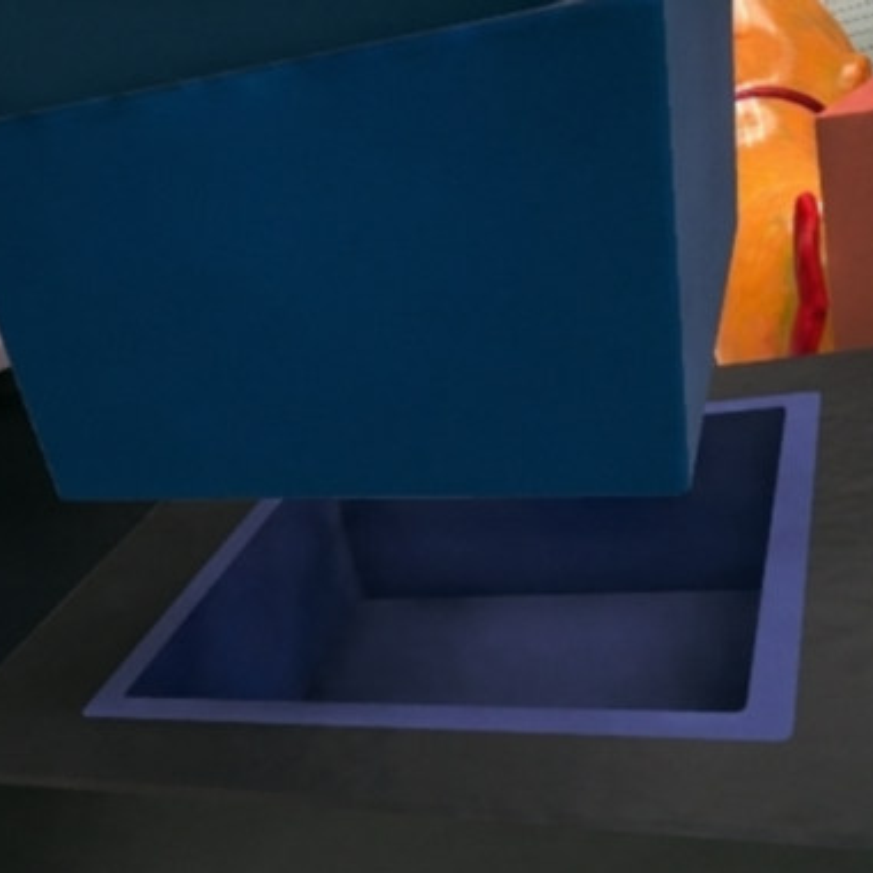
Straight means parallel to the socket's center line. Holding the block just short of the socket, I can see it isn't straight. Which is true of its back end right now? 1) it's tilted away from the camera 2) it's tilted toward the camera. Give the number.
2
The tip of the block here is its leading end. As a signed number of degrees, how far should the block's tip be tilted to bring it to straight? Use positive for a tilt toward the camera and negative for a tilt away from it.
+6°
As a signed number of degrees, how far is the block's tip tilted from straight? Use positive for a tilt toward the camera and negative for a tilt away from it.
-6°
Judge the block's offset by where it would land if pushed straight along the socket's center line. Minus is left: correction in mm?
1 mm
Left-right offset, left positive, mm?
1 mm
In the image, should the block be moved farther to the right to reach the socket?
Yes
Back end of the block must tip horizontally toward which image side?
Left
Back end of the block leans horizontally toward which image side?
Right
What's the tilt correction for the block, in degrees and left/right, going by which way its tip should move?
3° right
